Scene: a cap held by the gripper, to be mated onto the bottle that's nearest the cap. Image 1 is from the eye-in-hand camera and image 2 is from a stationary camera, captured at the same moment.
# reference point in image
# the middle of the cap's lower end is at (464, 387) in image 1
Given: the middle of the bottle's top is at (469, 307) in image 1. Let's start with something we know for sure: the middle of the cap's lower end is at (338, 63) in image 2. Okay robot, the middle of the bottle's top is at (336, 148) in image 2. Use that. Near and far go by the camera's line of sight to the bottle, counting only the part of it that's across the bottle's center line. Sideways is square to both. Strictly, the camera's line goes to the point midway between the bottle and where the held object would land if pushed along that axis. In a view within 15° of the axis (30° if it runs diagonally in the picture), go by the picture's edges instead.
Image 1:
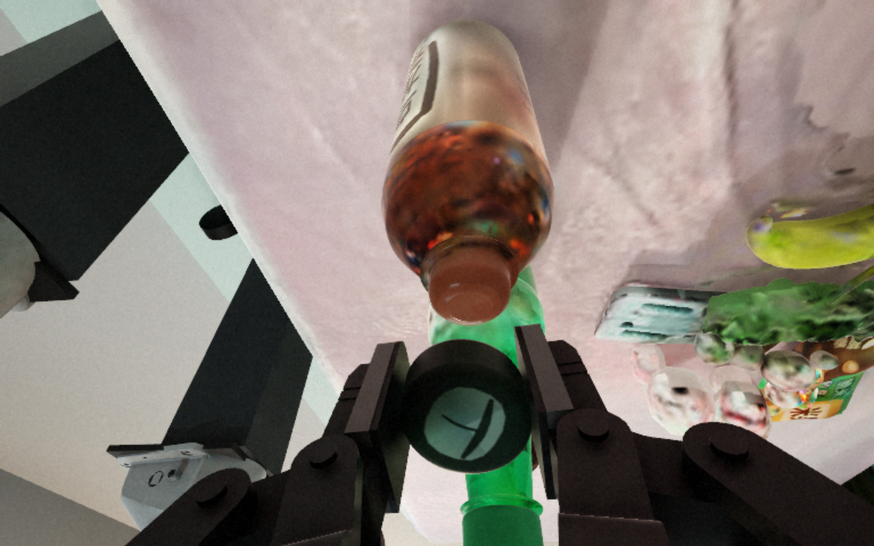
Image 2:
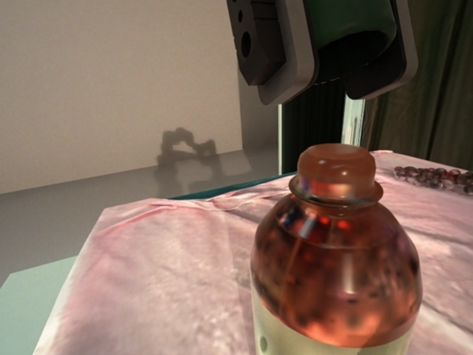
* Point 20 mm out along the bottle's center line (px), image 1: (471, 362)
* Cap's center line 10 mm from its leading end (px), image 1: (463, 410)
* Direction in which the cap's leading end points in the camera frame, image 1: [0.07, -0.29, 0.95]
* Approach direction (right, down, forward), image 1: [0.03, -0.70, 0.71]
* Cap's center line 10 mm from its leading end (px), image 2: (330, 32)
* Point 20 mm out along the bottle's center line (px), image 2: (341, 88)
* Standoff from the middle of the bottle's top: 27 mm
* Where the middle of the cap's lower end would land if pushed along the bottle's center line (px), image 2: (331, 149)
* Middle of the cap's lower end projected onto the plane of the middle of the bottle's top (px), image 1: (462, 308)

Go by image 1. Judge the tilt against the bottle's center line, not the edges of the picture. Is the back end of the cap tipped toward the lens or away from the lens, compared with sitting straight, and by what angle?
Toward the lens, 28°

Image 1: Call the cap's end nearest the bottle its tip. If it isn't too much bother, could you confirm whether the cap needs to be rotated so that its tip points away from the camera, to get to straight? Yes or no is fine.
No

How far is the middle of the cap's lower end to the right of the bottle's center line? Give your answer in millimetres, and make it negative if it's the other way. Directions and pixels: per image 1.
-2

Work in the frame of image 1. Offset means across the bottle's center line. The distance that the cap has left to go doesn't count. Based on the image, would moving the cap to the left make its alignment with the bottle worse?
Yes
